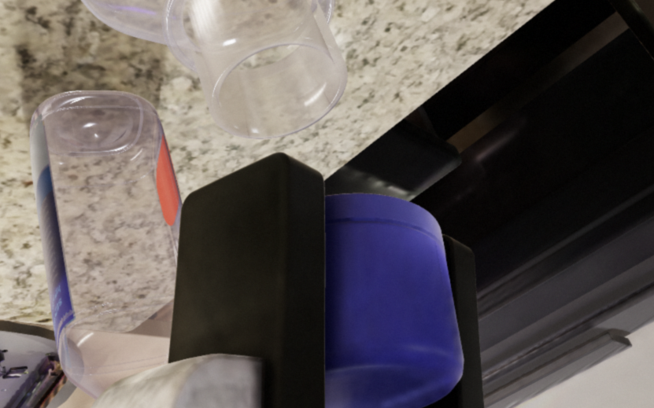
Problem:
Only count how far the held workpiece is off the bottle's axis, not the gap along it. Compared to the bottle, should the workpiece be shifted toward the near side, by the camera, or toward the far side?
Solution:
Toward the far side, 1 mm.
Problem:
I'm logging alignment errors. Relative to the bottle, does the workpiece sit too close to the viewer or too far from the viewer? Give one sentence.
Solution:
It sits too close to the viewer.
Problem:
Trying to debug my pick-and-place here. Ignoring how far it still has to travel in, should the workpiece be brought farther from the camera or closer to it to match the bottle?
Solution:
Farther
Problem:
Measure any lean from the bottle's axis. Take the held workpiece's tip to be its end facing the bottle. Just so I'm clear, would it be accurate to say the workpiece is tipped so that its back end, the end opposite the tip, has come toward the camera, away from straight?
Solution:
Yes
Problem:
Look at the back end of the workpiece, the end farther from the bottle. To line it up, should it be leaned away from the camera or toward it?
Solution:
Away
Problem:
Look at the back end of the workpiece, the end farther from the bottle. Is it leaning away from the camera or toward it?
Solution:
Toward it
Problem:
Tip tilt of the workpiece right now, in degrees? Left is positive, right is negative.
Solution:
-12°
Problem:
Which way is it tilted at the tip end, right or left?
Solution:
right
